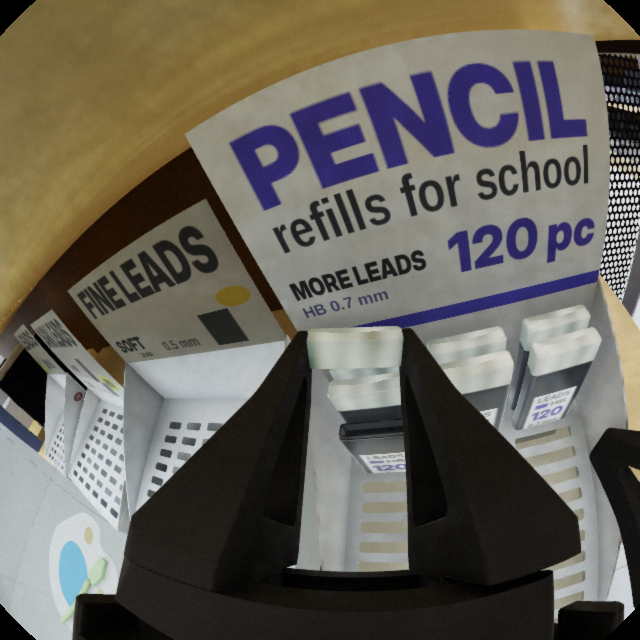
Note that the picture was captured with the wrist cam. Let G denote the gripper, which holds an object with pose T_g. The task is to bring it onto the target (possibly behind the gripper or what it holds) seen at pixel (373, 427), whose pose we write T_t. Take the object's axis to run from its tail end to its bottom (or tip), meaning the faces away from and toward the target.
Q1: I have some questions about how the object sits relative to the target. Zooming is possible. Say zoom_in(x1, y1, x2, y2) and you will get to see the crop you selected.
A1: zoom_in(270, 300, 430, 460)
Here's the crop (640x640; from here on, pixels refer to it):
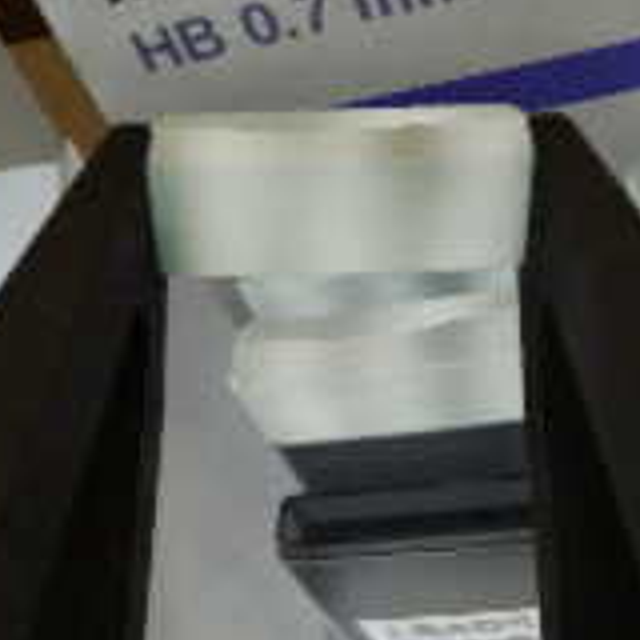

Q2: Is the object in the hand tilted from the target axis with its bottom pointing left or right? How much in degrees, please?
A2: 18° left

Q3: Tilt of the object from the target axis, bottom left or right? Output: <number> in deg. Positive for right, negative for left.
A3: -18

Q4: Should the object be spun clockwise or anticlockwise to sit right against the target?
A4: clockwise

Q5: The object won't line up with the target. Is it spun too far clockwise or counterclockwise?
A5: It's spun 6° too far counterclockwise.

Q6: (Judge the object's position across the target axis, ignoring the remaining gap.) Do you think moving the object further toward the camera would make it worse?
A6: No

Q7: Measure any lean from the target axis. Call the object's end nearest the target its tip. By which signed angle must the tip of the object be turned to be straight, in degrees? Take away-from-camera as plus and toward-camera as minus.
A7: +5°
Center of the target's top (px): (415, 511)
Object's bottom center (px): (341, 246)
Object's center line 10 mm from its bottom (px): (338, 151)
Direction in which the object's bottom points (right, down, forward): [0.09, 0.86, 0.50]
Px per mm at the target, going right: 9.7
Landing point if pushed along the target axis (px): (426, 433)
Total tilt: 19°
